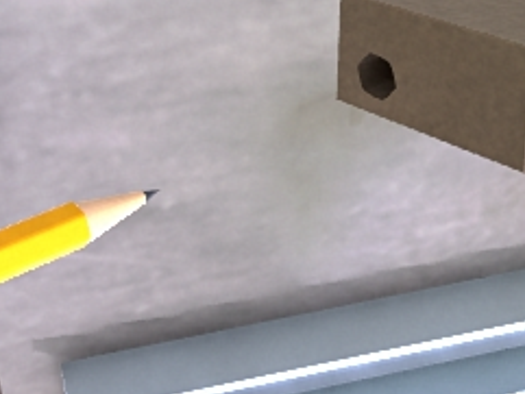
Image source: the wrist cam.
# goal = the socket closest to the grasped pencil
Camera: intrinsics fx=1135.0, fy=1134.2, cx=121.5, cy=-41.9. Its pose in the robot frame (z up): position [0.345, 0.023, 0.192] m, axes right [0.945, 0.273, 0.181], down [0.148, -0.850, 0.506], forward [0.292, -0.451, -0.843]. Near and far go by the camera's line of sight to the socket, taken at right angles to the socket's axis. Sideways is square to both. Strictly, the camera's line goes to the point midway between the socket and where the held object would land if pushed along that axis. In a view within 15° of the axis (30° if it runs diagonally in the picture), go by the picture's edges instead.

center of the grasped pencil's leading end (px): (159, 190)
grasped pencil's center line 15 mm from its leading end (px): (82, 221)
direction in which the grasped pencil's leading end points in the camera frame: [0.80, -0.21, 0.57]
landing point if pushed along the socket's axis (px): (368, 101)

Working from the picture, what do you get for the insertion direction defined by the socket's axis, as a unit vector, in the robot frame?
[0.88, 0.11, -0.46]

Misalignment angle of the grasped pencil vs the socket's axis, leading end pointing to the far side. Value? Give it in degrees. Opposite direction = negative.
-2

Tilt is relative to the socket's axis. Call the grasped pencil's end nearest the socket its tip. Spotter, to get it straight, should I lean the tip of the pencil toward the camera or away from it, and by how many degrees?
Away from the camera, 2°

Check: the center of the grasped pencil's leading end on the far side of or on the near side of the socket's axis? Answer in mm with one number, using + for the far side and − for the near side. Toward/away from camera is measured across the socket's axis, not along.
4.5

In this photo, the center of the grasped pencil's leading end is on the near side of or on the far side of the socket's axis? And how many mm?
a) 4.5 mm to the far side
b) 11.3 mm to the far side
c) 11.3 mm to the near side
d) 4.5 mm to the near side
a

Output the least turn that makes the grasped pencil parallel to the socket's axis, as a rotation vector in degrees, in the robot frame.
[-1, 2, -1]

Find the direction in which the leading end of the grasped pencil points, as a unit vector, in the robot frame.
[0.89, 0.14, -0.44]

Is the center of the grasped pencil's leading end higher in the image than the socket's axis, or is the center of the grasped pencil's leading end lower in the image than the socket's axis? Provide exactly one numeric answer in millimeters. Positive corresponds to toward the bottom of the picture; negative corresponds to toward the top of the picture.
3.7

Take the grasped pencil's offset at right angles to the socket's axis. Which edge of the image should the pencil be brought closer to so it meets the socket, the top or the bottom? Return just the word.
top

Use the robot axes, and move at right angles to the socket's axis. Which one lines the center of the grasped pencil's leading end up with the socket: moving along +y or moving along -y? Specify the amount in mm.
5.8 mm +y
